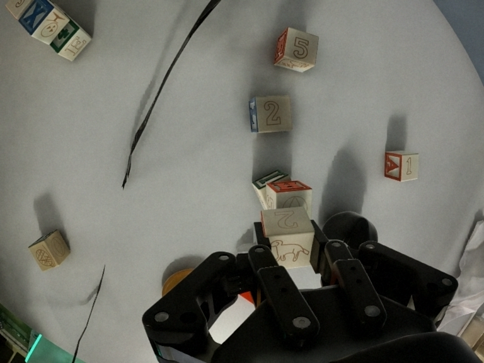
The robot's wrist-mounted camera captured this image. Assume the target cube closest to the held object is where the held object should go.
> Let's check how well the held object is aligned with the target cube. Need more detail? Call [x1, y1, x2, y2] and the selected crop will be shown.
[240, 160, 370, 290]
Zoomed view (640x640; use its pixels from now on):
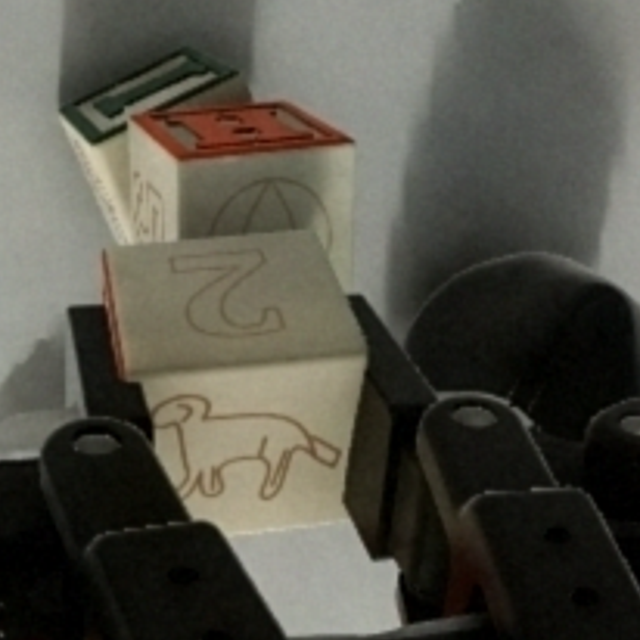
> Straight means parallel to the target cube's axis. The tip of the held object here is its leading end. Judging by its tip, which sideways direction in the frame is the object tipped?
Right
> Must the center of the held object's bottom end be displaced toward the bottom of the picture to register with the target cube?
no
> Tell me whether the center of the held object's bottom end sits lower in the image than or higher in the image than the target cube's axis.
lower
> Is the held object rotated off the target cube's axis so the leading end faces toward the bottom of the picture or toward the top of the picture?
up
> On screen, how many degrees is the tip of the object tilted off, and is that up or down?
12°, up
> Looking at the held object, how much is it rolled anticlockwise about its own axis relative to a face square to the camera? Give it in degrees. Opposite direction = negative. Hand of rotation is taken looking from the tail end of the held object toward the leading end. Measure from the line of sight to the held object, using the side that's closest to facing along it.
-14
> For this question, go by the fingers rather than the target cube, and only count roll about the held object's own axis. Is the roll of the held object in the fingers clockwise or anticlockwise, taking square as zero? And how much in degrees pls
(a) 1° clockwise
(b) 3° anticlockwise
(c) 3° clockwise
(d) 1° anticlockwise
b
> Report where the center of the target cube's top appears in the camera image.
[270, 245]
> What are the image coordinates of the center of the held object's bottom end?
[208, 321]
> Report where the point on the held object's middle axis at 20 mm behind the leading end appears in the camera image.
[232, 404]
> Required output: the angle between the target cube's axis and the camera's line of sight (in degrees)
28
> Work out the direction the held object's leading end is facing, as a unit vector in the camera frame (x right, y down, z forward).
[-0.02, -0.40, 0.91]
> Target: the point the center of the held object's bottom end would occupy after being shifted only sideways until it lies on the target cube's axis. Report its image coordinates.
[291, 263]
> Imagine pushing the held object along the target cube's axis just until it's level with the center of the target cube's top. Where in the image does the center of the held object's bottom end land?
[190, 300]
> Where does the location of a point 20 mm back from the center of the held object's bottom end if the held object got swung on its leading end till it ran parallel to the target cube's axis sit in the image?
[254, 376]
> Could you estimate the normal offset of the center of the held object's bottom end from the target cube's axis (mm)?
15
